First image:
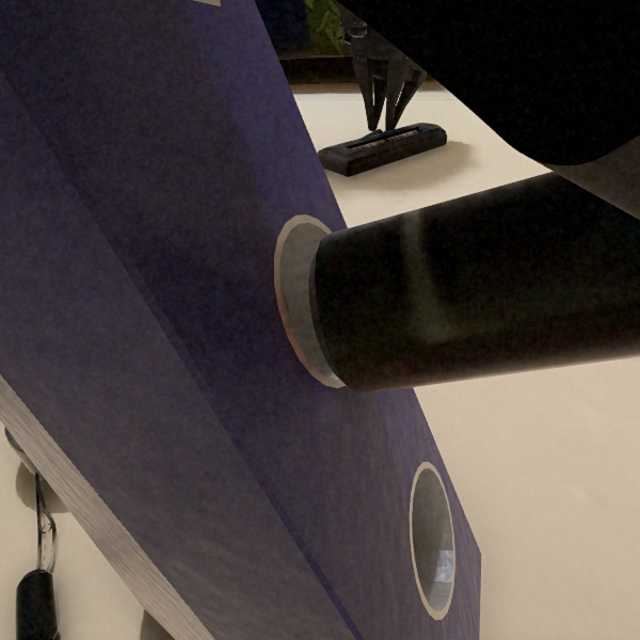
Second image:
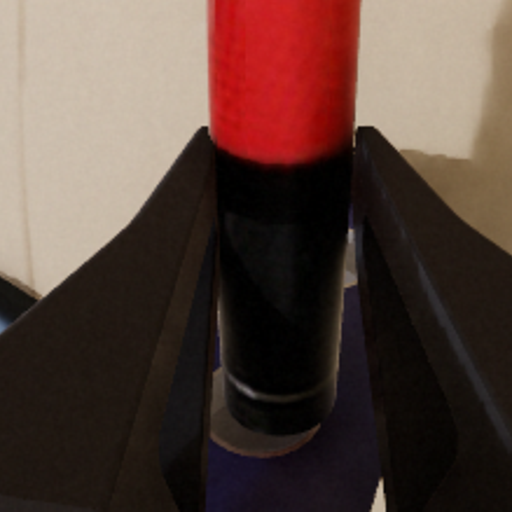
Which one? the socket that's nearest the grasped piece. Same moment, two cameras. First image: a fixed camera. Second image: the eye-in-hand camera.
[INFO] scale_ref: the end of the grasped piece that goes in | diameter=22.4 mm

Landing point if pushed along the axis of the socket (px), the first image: (322, 318)
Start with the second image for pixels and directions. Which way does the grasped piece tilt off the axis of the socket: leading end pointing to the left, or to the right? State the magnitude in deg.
4° right
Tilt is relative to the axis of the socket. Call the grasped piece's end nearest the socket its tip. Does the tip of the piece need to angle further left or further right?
Further left
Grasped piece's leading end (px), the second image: (279, 399)
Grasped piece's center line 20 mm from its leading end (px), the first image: (485, 284)
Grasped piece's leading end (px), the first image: (339, 314)
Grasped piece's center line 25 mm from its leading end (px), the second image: (279, 315)
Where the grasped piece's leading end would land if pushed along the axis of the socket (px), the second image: (278, 406)
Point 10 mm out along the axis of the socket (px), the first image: (388, 283)
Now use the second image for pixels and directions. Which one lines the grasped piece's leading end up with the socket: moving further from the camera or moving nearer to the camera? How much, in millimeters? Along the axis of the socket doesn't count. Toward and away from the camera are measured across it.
0.2 mm nearer
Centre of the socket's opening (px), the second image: (259, 405)
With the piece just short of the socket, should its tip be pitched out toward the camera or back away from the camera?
Back away from the camera
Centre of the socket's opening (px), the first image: (327, 299)
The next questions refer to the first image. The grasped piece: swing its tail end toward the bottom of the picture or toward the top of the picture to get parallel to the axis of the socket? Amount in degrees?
1° up
